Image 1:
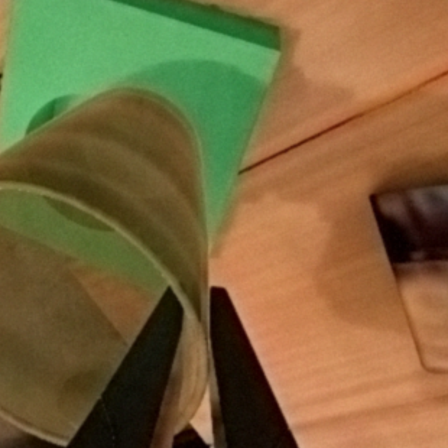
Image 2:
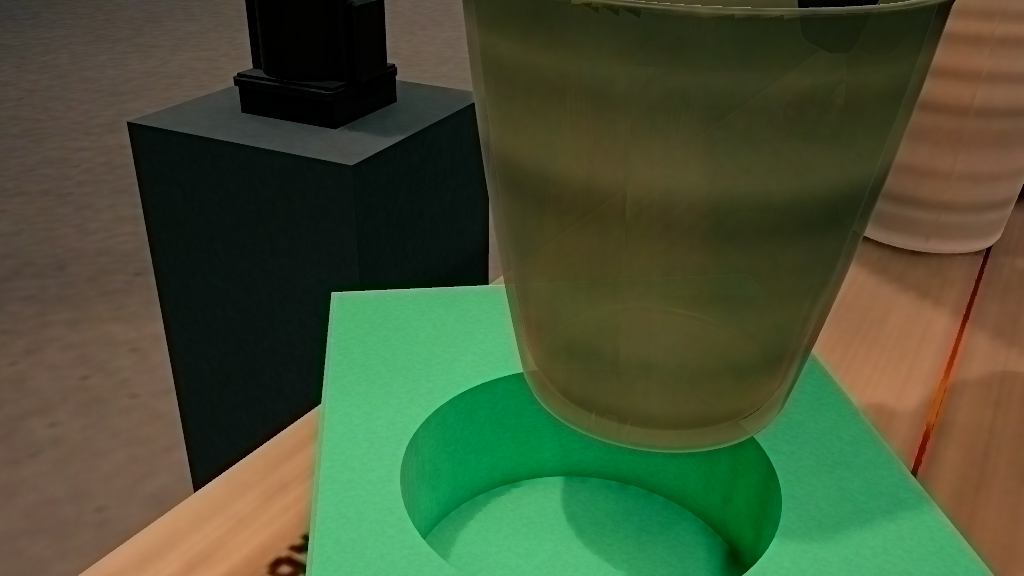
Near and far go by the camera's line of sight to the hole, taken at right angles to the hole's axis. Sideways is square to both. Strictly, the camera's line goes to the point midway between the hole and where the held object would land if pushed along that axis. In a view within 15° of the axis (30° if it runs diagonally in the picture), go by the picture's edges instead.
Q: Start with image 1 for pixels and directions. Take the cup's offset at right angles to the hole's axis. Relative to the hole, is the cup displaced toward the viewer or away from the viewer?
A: Toward the viewer
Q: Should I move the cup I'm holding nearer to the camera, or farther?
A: I should move it farther.
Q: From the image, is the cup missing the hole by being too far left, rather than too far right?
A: No
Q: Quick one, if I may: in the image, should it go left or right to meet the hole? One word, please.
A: left
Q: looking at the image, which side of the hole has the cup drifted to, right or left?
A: right
